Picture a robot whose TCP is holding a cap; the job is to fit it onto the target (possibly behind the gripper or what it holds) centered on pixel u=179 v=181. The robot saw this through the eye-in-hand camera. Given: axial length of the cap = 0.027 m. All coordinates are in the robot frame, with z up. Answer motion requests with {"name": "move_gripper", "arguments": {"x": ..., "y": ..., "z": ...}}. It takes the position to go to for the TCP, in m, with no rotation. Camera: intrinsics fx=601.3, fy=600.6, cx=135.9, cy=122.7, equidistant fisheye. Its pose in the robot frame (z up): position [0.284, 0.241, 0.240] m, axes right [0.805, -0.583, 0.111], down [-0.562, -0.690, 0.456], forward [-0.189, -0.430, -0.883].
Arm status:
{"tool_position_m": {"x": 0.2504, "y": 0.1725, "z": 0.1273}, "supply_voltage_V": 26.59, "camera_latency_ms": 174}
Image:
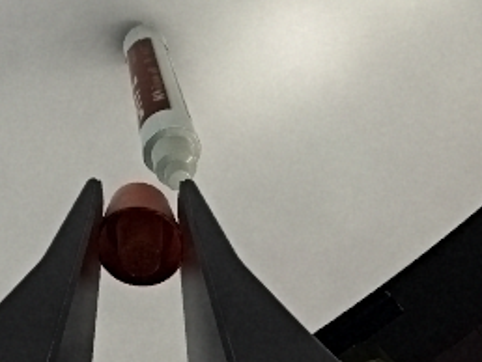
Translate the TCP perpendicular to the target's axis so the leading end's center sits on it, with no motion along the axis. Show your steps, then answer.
Now at {"x": 0.2504, "y": 0.1725, "z": 0.1273}
Move by {"x": 0.0086, "y": -0.0091, "z": 0.0000}
x: 0.2504 + 0.0086 = 0.2590
y: 0.1725 - 0.0091 = 0.1634
z: 0.1273 + 0.0000 = 0.1273
So: {"name": "move_gripper", "arguments": {"x": 0.2590, "y": 0.1634, "z": 0.1273}}
